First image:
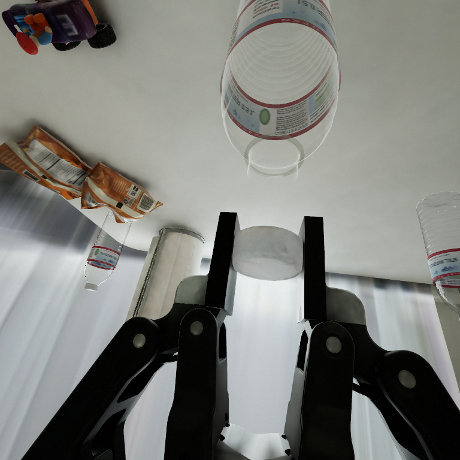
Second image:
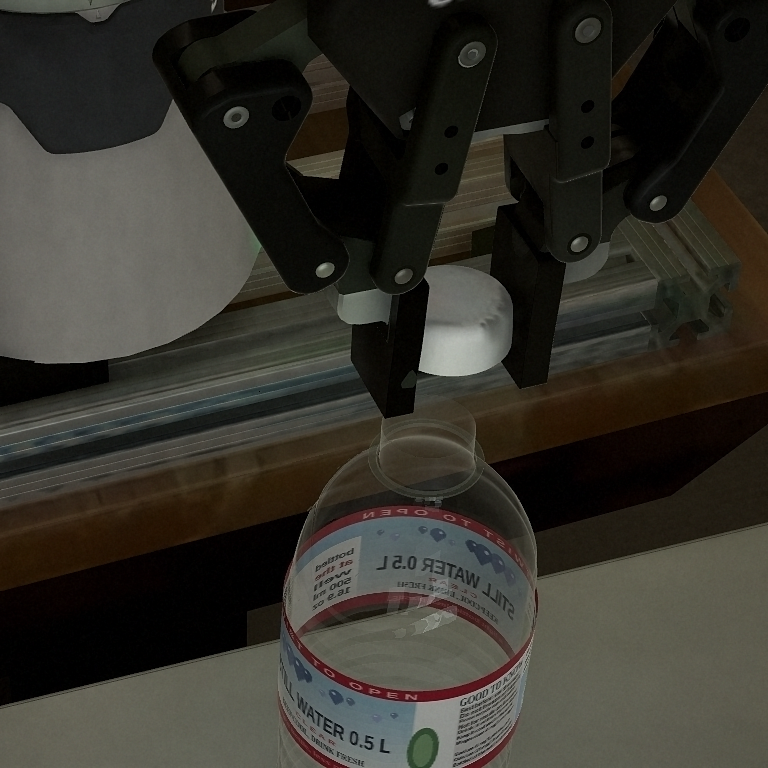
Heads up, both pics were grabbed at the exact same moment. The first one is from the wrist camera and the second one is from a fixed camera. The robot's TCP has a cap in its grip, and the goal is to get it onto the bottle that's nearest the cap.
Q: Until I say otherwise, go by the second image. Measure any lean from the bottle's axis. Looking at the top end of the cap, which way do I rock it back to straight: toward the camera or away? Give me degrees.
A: Toward the camera, 3°
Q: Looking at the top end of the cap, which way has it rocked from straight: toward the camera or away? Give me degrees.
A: Away from the camera, 3°
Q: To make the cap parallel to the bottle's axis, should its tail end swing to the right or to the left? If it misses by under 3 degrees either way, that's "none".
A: none
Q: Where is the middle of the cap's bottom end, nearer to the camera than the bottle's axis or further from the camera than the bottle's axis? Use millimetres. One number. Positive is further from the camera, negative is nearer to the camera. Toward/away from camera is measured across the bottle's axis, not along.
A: -4.8
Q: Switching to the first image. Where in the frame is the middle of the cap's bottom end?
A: (267, 243)
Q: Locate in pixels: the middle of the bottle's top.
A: (271, 175)
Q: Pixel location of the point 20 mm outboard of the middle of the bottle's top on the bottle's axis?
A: (268, 213)
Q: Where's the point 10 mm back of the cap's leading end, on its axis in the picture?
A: (265, 266)
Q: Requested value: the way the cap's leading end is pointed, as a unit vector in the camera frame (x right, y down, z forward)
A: [0.15, -0.86, 0.50]
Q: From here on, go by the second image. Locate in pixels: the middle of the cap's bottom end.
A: (448, 339)
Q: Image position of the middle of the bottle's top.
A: (428, 425)
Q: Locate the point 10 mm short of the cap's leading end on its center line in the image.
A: (450, 303)
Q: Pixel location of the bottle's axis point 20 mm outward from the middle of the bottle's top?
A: (433, 361)
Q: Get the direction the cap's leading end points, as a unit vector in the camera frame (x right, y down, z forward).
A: [-0.03, 0.79, 0.61]
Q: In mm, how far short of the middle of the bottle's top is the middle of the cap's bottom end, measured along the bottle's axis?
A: 31.0 mm
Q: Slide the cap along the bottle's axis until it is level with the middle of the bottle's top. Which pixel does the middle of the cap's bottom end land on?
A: (440, 440)
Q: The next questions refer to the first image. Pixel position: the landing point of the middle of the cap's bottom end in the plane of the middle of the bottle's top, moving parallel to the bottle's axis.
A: (272, 183)
